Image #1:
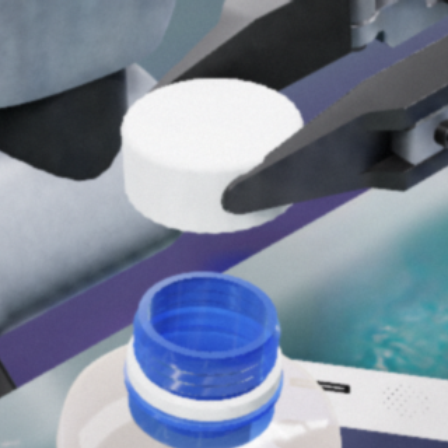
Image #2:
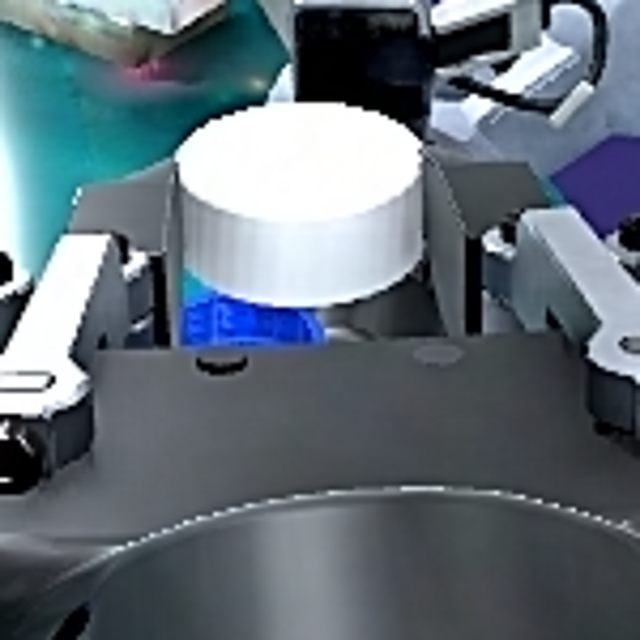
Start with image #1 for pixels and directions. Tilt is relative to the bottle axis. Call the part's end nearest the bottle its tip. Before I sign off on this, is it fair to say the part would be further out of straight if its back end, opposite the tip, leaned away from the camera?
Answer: No
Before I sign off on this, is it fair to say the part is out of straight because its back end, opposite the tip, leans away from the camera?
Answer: No
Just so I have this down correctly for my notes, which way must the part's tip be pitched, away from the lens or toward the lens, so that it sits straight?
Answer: Toward
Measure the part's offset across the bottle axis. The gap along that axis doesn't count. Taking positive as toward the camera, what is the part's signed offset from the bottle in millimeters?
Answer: -13 mm
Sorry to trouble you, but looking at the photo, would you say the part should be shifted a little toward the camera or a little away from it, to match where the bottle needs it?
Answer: toward
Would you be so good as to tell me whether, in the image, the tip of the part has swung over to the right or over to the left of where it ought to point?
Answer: It has swung 4° over to the right.
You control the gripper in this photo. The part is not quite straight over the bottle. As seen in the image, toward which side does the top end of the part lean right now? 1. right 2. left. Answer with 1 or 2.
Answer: 2
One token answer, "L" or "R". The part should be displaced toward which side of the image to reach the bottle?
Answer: R
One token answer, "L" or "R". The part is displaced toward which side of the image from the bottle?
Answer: L
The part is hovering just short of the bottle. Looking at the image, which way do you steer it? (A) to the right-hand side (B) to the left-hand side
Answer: A
